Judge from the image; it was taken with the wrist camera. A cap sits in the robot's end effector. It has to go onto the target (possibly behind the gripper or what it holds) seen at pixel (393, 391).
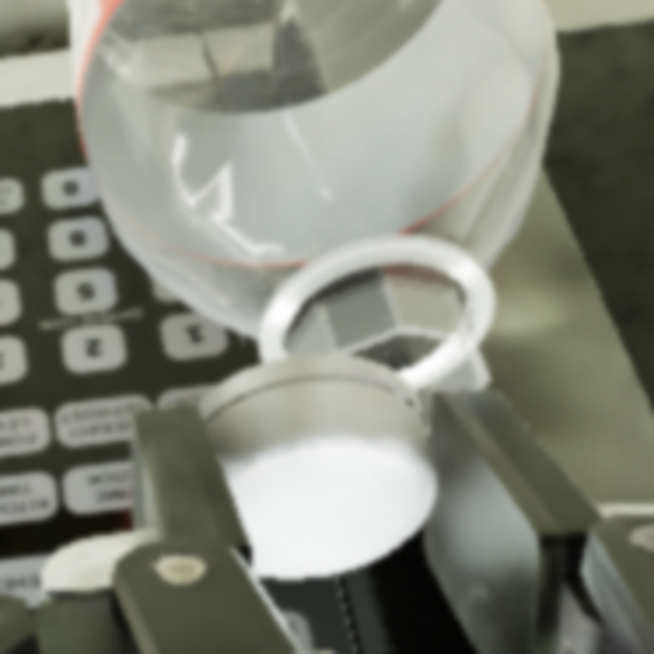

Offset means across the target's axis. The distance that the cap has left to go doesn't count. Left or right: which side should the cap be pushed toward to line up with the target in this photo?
right
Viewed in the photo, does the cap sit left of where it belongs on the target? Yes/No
Yes
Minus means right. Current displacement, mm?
11.6 mm
